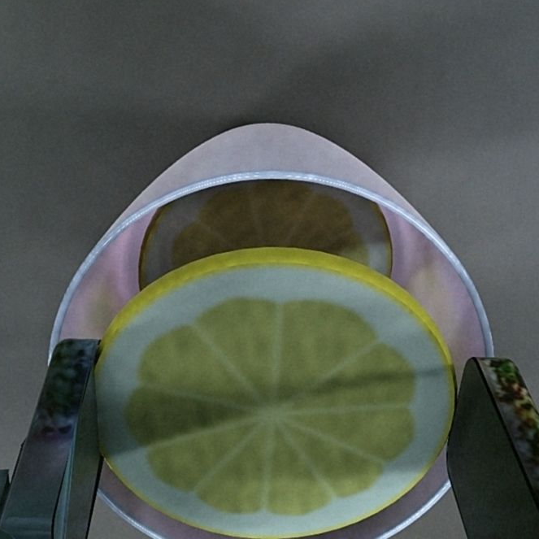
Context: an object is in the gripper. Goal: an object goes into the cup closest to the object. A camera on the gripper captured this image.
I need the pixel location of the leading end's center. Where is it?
(271, 399)
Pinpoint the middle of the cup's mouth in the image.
(271, 386)
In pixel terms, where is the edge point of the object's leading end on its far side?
(274, 523)
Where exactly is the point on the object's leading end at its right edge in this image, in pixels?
(452, 394)
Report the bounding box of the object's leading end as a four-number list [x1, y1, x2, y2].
[91, 244, 452, 523]
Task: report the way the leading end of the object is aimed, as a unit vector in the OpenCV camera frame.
[-0.01, -0.50, 0.87]
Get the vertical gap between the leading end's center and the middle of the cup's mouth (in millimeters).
6 mm
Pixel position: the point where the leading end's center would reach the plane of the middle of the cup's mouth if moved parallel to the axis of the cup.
(271, 379)
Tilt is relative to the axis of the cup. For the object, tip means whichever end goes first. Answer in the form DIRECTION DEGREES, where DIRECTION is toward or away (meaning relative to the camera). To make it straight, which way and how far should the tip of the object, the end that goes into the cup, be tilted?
away 11
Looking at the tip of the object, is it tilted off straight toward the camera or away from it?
Toward
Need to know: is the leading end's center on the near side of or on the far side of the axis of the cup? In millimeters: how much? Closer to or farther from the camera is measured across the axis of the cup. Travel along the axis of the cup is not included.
Near side, 1 mm
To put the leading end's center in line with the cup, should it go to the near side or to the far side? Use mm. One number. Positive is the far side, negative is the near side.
1
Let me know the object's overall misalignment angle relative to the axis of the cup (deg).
11°
